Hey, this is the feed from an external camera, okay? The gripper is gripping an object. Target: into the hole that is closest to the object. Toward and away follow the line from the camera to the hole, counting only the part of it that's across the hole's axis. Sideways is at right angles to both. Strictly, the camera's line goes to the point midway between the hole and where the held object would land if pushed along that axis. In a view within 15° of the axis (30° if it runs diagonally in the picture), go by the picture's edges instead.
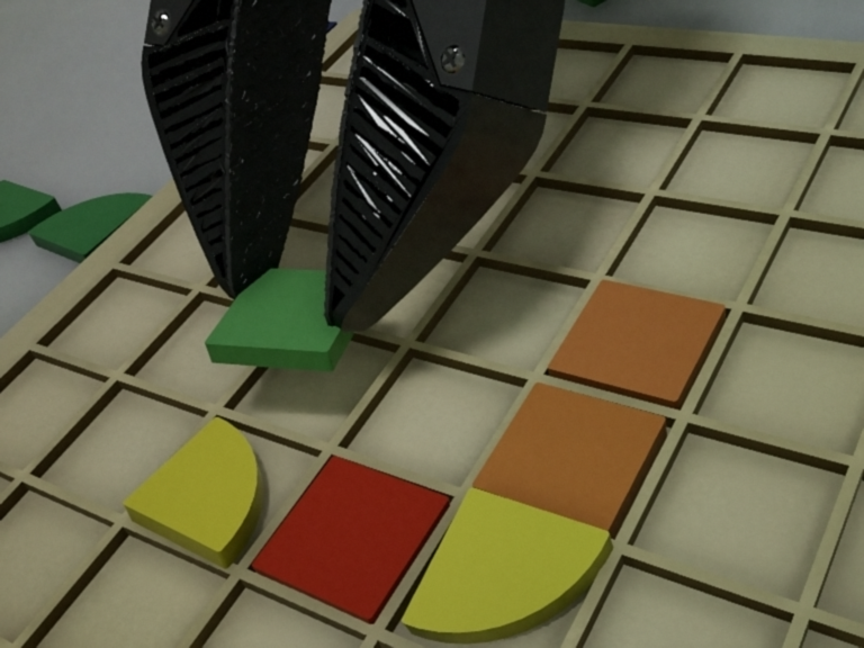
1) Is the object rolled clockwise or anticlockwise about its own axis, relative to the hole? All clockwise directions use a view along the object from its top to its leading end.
Anticlockwise
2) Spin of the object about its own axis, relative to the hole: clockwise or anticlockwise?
Anticlockwise
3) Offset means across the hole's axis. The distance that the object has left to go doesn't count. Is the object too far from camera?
Yes
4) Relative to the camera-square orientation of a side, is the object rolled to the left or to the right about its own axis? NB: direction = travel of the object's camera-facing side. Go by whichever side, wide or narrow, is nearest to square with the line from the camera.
Left
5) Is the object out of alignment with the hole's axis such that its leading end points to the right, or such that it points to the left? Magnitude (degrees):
Left, 7°
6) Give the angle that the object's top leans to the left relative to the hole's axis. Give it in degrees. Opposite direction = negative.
-7
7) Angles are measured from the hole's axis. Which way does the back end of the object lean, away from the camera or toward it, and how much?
Away from the camera, 5 degrees.
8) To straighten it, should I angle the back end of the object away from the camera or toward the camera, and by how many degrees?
Toward the camera, 5 degrees
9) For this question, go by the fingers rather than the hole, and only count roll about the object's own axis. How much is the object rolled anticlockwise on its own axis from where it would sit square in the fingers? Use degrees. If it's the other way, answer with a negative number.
18
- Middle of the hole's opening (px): (312, 376)
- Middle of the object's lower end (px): (295, 326)
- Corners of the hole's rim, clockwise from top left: (297, 316), (402, 345), (328, 444), (222, 407)
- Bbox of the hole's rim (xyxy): [222, 316, 402, 444]
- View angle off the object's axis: 56°
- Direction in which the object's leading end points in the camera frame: [0.15, 0.80, 0.58]
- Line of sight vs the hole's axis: 47°
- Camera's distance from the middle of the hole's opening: 21.9 cm
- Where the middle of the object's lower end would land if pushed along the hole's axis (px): (314, 368)
